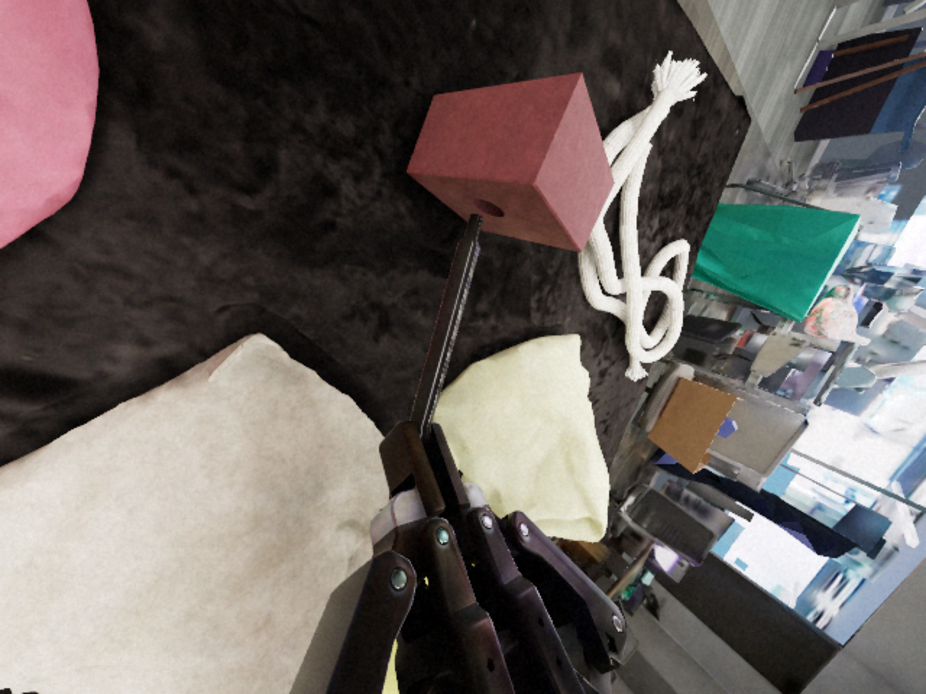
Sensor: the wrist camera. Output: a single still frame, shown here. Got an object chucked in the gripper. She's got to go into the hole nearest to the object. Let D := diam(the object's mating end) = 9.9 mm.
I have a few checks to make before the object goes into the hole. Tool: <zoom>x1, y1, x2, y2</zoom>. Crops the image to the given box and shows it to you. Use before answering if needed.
<zoom>410, 150, 560, 300</zoom>
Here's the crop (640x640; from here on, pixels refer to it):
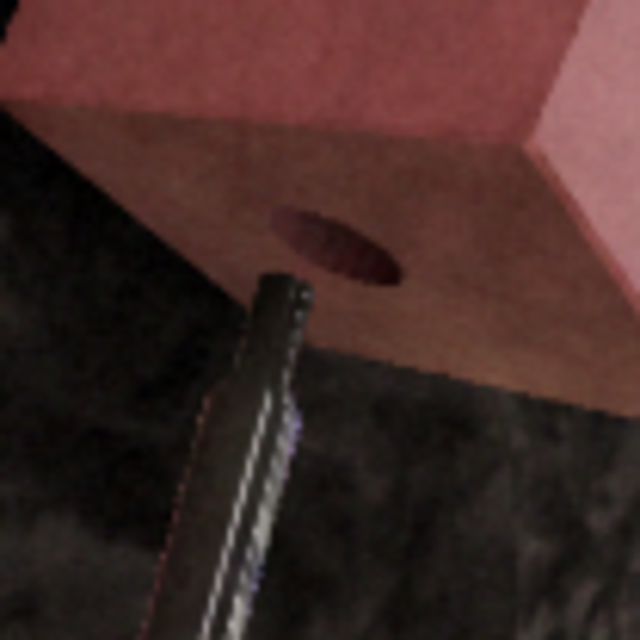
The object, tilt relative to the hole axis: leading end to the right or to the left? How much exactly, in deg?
7.0 degrees left
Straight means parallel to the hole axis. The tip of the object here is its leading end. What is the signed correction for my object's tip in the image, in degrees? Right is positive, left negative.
7.0°
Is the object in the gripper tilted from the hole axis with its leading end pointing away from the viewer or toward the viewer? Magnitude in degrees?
9.5 degrees away
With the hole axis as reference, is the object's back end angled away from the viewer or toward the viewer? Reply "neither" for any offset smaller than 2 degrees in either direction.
toward
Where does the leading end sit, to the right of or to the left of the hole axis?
left
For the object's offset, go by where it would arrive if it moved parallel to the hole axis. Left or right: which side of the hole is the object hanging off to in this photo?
left
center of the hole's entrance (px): [334, 248]
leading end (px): [286, 286]
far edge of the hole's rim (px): [325, 269]
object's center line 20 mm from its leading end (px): [234, 477]
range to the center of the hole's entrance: 14.3 cm
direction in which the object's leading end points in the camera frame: [0.26, -0.96, 0.01]
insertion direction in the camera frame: [0.39, -0.91, -0.15]
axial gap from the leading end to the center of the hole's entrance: 6 mm
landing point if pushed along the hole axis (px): [310, 228]
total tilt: 11.8 degrees
